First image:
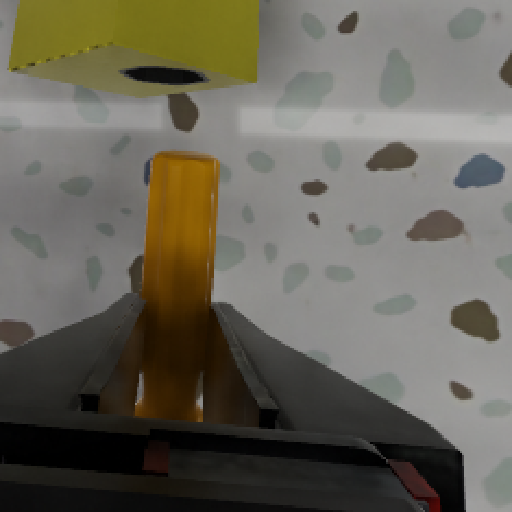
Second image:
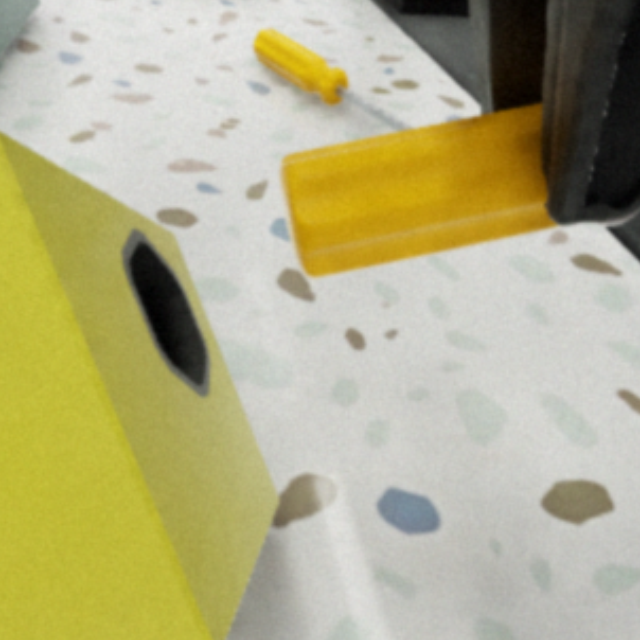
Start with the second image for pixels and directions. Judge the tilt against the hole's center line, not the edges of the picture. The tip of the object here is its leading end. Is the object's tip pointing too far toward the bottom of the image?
No
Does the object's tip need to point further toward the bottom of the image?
Yes
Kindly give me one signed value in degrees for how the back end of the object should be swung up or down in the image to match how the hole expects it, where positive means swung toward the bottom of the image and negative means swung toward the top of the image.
-9°
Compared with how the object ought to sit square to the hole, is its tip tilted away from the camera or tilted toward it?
Toward it
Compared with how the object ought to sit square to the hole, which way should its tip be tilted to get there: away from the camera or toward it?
Away from the camera
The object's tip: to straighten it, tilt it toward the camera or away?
Away, by 5°.
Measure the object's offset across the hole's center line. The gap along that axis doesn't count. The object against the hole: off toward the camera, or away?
away
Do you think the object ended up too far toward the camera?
No
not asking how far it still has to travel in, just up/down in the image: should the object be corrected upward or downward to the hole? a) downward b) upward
a
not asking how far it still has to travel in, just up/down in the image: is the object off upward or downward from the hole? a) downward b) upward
b
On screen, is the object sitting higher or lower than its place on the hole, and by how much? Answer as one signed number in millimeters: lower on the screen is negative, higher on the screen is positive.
+6.3 mm
